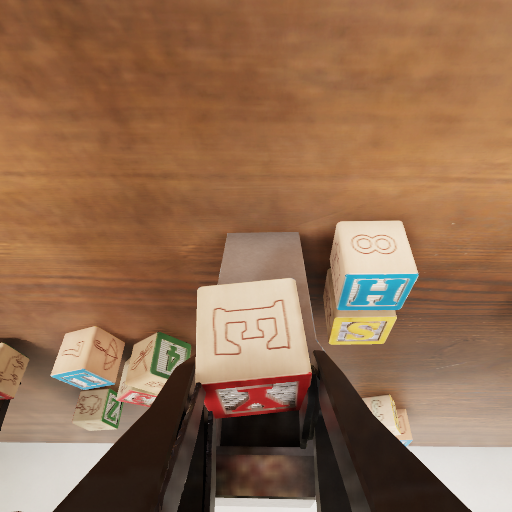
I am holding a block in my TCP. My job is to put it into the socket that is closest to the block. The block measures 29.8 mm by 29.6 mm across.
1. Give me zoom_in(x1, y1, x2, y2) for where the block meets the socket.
zoom_in(150, 272, 390, 512)
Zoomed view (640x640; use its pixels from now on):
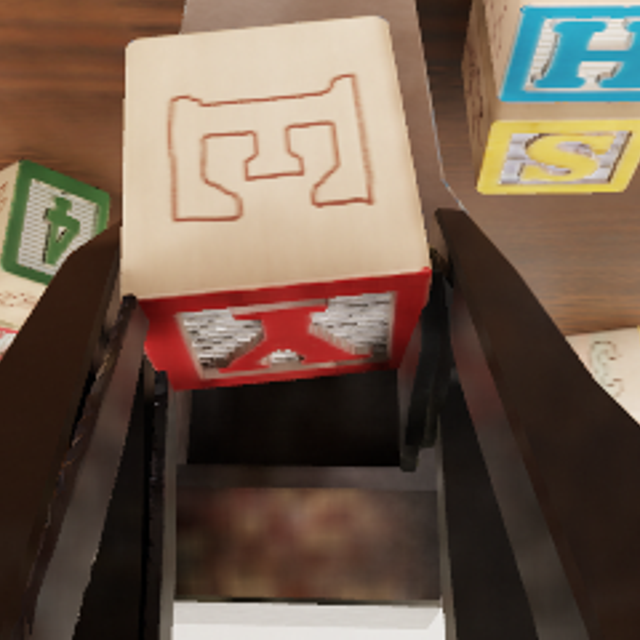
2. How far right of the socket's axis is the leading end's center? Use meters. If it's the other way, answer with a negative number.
-0.0003
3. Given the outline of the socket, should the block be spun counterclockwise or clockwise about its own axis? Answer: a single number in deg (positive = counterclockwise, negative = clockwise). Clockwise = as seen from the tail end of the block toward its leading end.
-6
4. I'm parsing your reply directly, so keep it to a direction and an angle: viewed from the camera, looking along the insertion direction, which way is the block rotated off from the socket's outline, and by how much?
counterclockwise 6°
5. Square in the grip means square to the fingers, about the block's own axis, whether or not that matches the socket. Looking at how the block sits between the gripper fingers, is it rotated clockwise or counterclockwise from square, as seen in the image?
Counterclockwise
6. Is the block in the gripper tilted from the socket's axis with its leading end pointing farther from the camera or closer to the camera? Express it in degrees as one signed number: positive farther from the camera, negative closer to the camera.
0
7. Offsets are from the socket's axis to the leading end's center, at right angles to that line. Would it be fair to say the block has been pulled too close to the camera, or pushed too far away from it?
pushed
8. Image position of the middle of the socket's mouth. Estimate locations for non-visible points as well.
(294, 335)
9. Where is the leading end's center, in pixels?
(281, 257)
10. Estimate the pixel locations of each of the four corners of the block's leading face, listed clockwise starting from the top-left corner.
(163, 161), (381, 139), (418, 368), (165, 393)
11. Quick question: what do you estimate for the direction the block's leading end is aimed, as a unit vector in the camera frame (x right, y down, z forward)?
[0.06, 0.62, 0.78]
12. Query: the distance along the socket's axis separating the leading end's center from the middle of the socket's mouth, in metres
0.0100 m
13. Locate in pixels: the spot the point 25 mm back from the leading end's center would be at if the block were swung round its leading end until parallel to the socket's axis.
(269, 166)
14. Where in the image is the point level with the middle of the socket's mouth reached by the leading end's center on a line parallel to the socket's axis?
(285, 286)
